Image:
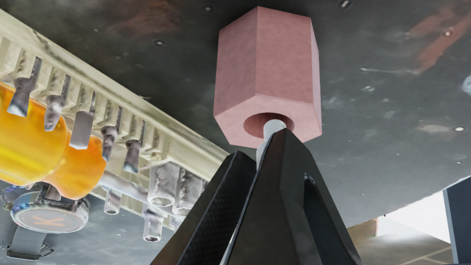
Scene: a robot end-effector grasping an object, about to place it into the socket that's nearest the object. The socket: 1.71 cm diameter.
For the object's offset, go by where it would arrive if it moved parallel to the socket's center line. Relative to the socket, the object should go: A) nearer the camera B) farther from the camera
B

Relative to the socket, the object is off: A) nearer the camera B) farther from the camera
A

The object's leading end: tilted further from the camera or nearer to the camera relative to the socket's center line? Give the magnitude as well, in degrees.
Further, 17 degrees

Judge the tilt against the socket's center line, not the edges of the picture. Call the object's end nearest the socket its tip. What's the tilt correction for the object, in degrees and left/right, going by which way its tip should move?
3° right

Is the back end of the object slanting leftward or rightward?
It slants rightward.

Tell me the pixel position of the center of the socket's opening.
(268, 126)

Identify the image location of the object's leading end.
(274, 127)

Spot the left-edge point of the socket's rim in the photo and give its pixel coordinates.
(242, 125)

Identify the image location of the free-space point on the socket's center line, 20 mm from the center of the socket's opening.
(268, 180)

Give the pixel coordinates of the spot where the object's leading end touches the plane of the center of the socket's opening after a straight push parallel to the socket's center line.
(274, 105)
